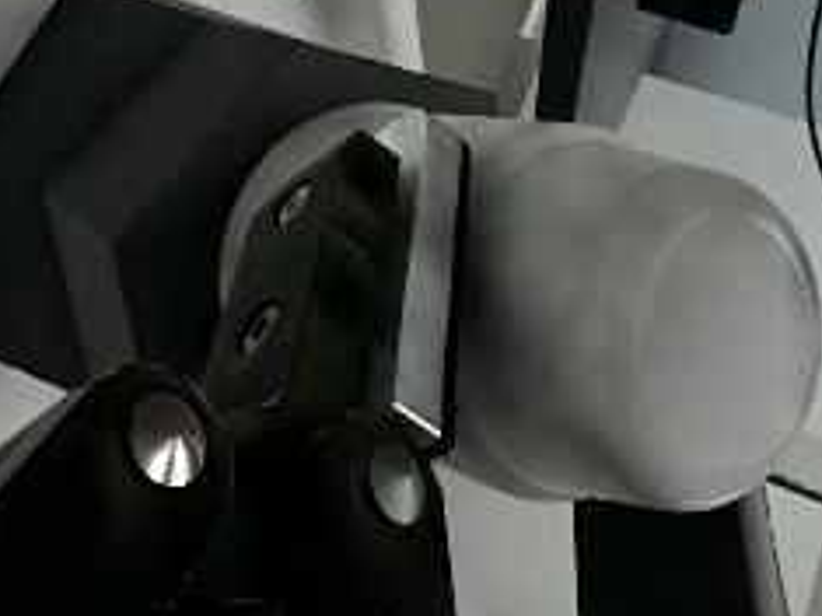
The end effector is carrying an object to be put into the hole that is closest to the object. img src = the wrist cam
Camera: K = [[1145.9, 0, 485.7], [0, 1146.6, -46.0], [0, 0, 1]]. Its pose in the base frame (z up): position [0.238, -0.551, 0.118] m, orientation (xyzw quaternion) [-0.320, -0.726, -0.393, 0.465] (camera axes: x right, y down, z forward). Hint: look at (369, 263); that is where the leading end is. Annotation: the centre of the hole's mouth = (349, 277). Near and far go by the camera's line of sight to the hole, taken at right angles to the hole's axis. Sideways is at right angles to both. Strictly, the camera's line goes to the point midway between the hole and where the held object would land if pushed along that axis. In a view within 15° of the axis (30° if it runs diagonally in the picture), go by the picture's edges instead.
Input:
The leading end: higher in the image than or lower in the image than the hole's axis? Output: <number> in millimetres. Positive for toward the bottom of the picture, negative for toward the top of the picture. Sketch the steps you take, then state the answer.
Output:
Leading end at (369, 263), hole at (349, 277)
Gap along the axis ≈ 3.9 mm
Pushed straight in, it lands at (356, 256)
Its miss has a component of 22.3 px toward the top of the picture
Scale that way ≈ 7.29 px/mm
Offset = 22.3 / 7.29 = 3.1 mm
Final answer: -3.1
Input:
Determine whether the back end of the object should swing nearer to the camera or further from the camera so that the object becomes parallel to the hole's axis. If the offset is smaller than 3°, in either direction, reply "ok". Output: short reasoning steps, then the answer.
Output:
If it were straight, the object would be seen about 34° from end-on
It's seen about 28° from end-on
Its back end leans 34 - 28 = 6° nearer to the camera, so its leading end points further from the camera
Final answer: further
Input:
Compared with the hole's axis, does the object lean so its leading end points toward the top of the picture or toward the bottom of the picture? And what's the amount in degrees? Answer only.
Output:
down, 7°
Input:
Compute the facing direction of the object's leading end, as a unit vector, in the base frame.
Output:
[-0.05, 0.73, -0.69]
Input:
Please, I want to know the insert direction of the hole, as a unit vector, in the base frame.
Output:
[-0.17, 0.63, -0.76]
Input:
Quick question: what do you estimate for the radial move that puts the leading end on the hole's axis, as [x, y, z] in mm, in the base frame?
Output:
[3.0, 0.8, 0.0]
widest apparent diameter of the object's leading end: 331 px
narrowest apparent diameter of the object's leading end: 281 px
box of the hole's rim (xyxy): [196, 119, 478, 438]
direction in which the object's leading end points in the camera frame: [-0.54, 0.12, 0.83]
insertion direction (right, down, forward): [-0.58, -0.04, 0.82]
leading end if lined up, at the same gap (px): (362, 285)
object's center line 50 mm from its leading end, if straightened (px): (604, 386)
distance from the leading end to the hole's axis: 3.1 mm
